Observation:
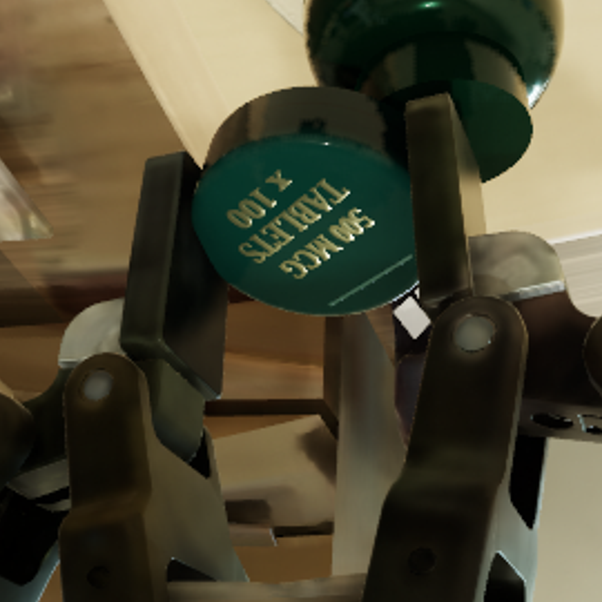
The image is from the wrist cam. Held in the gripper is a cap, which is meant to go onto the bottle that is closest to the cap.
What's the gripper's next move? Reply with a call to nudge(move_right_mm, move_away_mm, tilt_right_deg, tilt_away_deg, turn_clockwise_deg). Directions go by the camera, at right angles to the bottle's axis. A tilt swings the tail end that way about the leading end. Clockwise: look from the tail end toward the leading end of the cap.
nudge(20.6, -1.7, 5, 13, 0)
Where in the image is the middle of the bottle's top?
[444, 139]
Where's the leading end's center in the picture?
[323, 180]
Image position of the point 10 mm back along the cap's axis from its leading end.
[316, 219]
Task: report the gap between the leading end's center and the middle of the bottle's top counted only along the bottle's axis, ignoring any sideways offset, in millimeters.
7 mm
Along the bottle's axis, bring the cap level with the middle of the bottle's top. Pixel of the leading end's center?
[324, 150]
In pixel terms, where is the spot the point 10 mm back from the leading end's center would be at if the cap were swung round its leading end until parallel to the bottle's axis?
[321, 229]
